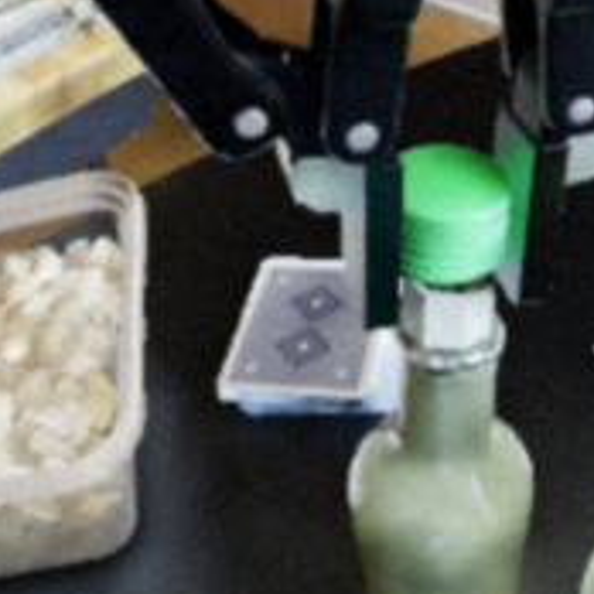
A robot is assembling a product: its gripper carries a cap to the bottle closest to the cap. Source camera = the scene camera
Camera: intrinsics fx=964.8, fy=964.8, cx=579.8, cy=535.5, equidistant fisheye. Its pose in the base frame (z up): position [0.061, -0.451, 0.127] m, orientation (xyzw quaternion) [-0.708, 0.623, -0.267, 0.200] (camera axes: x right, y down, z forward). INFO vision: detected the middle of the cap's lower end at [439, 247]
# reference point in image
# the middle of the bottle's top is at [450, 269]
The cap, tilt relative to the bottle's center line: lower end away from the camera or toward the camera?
away
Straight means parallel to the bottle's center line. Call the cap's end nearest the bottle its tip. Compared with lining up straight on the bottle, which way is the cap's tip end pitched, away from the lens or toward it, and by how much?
Away from the lens, 5°
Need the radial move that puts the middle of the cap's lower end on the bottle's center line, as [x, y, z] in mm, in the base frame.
[5.8, -1.4, 0.0]
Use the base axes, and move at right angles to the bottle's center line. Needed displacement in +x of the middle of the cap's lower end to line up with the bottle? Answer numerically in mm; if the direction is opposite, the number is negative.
5.8
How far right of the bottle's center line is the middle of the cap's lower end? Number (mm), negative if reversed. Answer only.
-2.4
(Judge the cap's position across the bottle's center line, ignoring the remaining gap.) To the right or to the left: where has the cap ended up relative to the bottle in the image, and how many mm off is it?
To the left, 2.4 mm
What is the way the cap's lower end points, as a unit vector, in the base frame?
[0.08, 0.04, -1.00]
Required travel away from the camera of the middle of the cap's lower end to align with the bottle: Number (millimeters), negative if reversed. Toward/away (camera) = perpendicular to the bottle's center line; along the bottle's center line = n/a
5.5
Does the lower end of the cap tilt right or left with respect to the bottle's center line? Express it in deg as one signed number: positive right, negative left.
-1
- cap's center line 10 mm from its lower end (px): [442, 207]
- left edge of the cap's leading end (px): [375, 244]
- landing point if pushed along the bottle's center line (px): [438, 284]
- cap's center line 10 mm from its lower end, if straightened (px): [441, 205]
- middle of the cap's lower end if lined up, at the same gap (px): [452, 232]
